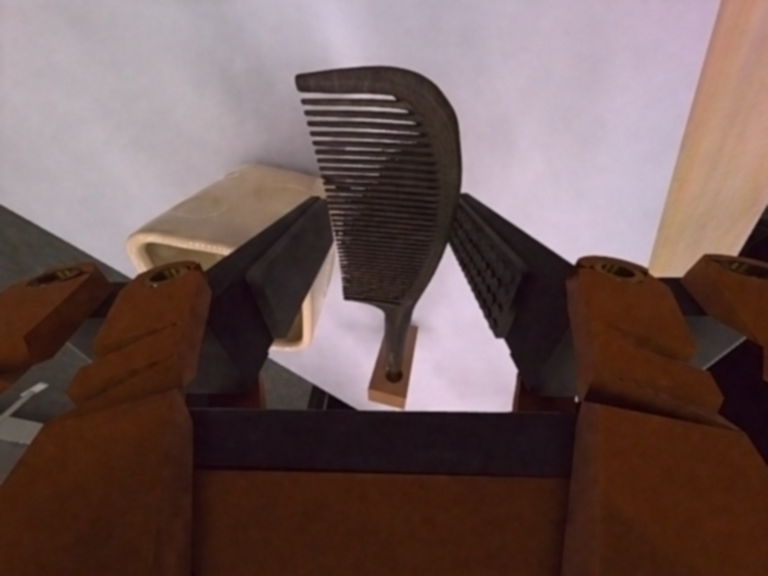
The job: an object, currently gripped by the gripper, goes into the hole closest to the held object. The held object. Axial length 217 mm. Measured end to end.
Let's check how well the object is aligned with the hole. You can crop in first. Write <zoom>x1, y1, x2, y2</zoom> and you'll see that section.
<zoom>350, 320, 450, 420</zoom>
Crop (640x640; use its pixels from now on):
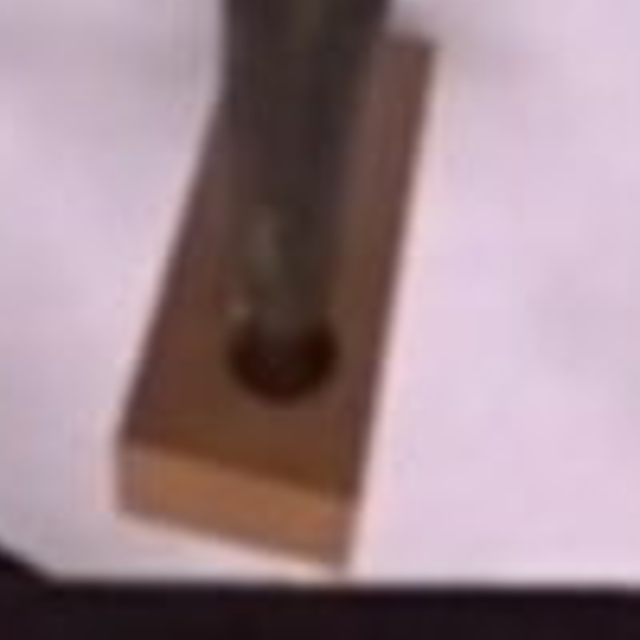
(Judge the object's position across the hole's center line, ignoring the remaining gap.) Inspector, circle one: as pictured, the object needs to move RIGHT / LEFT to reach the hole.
Right
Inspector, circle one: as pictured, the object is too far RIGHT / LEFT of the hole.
Left
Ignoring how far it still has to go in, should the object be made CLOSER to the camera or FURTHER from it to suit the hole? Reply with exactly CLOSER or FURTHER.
FURTHER
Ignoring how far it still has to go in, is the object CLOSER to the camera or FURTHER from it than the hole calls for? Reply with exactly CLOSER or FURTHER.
CLOSER
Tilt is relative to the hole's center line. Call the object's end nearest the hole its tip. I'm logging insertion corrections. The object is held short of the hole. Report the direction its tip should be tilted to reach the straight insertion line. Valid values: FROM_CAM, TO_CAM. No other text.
TO_CAM
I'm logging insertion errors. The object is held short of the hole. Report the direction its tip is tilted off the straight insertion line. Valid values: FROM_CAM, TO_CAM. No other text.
FROM_CAM
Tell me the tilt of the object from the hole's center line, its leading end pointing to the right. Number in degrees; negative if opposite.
-1
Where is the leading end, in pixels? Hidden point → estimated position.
[275, 286]
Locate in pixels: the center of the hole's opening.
[281, 348]
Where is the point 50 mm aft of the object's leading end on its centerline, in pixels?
[291, 143]
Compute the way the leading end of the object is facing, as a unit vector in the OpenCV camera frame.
[-0.01, 0.64, 0.77]
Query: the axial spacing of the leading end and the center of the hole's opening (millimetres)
25.9 mm
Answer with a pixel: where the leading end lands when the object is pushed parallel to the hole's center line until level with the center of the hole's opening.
[270, 363]
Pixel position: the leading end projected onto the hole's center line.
[287, 271]
